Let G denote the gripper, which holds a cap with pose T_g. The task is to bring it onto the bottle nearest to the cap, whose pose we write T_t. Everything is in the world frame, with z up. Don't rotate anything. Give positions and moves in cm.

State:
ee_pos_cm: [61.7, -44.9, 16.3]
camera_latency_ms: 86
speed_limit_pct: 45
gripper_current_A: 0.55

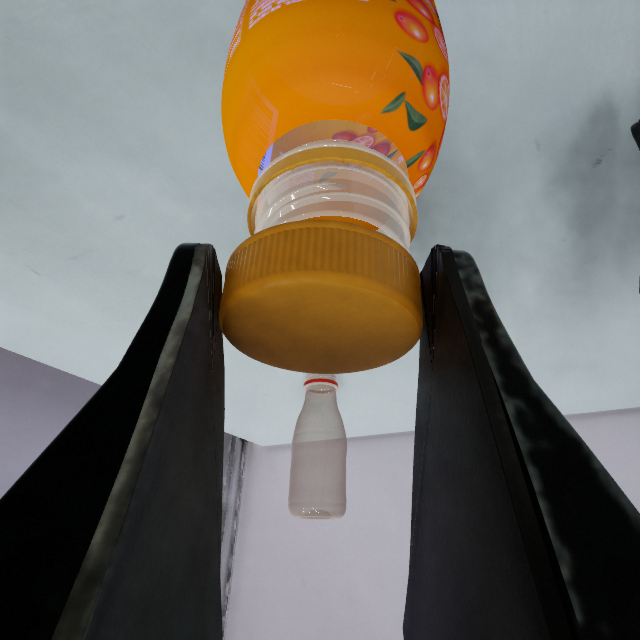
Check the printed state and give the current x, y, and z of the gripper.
[61.7, -44.9, 16.3]
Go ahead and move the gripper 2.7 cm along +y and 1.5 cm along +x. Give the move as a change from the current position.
[1.5, 2.7, 0.0]
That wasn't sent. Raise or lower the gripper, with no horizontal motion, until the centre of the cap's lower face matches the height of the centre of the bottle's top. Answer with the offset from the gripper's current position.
[0.0, 0.0, -0.7]
